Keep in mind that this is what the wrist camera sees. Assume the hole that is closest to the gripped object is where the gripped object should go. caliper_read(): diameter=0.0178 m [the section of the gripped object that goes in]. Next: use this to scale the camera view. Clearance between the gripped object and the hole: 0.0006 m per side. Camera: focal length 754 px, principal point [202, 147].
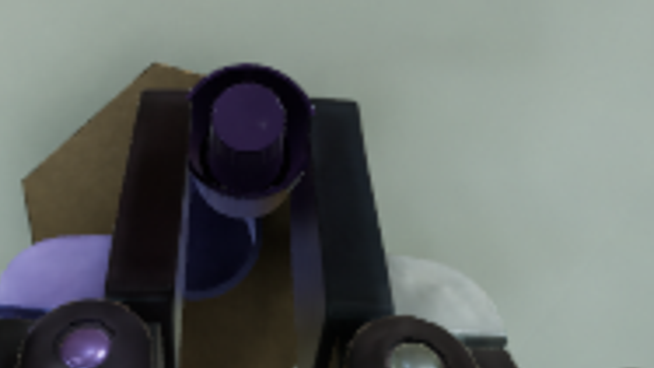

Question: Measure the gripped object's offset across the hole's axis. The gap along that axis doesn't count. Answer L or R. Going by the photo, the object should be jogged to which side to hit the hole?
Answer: L

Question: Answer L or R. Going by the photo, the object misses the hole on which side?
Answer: R

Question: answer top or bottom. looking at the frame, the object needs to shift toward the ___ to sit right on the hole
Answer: bottom
